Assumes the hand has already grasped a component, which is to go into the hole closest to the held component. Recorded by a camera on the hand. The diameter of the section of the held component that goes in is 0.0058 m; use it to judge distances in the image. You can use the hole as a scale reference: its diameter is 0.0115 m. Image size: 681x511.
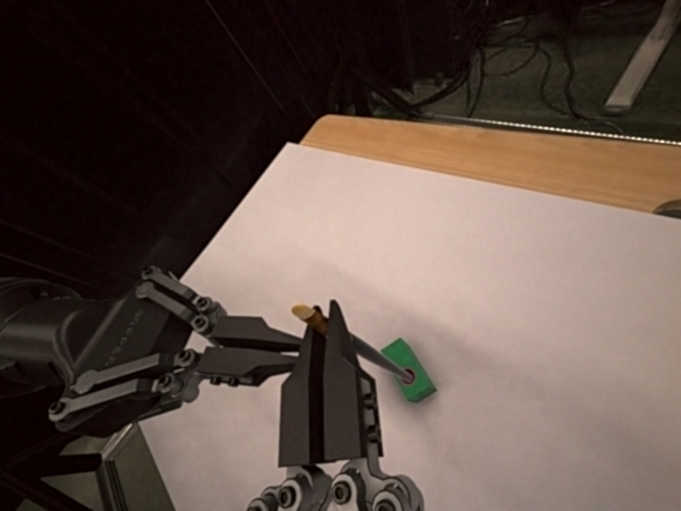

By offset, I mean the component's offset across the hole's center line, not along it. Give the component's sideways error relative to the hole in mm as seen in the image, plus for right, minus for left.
+7 mm
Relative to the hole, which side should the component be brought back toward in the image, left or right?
Left
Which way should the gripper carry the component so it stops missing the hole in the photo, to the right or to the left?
It should carry it to the left.
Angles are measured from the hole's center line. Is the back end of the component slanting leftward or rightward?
It slants leftward.
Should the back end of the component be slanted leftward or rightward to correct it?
It should be slanted rightward.
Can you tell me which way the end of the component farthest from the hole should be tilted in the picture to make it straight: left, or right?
Right
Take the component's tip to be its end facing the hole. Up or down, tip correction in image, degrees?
Up 2.7°
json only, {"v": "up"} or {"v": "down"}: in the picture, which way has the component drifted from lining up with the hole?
{"v": "down"}
